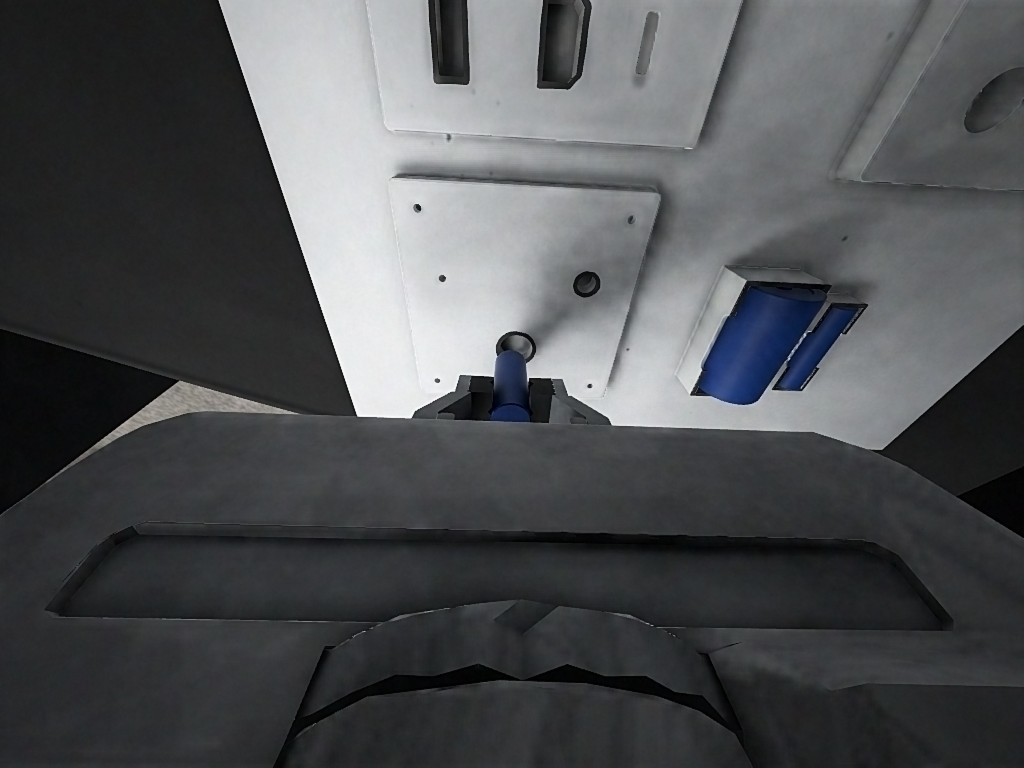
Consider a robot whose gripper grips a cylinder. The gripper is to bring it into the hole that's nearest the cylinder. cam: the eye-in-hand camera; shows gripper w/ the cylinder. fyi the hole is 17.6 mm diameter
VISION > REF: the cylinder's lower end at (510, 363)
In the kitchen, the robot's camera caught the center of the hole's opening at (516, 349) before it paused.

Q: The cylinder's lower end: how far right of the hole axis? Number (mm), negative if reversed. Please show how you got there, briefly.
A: Leading end at (510, 363), hole at (516, 349)
Gap along the axis ≈ 9.3 mm
Pushed straight in, it lands at (510, 354)
Its miss has a component of 5.6 px left
Scale that way ≈ 1.82 px/mm
Offset = 5.6 / 1.82 = 3.1 mm
=> -3.1
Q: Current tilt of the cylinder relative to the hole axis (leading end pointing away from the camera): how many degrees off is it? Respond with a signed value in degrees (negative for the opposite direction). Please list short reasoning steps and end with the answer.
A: If it were straight, the cylinder would be seen about 34° from end-on
It's seen about 27° from end-on
Its rear end leans 34 - 27 = 7° toward the camera, so its leading end points away from the camera
=> 7
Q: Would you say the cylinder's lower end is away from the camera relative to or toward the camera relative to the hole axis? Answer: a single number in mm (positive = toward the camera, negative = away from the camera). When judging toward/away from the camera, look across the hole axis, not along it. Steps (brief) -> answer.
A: Leading end at (510, 363), hole at (516, 349)
Gap along the axis ≈ 9.3 mm
Pushed straight in, it lands at (510, 354)
Its miss has a component of 4.5 px away from the camera
Scale that way ≈ 1.55 px/mm
Offset = 4.5 / 1.55 = 2.9 mm
=> -2.9
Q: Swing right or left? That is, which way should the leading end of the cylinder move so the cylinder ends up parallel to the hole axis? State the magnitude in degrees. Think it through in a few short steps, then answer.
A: Leading end at (510, 363)
30 mm back along its center line: (510, 394)
If it were straight, that would be at (510, 400)
The difference has a component of 0.1 px right
At about 2.21 px/mm, that's 0.1 / 2.21 = 0.0 mm
Its rear end leans asin(0.0 / 30) = 0° that way
=> 0°
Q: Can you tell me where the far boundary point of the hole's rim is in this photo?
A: (516, 363)
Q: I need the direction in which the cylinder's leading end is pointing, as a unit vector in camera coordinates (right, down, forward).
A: [-0.01, -0.51, 0.86]
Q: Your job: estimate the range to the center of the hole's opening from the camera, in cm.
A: 17.8 cm
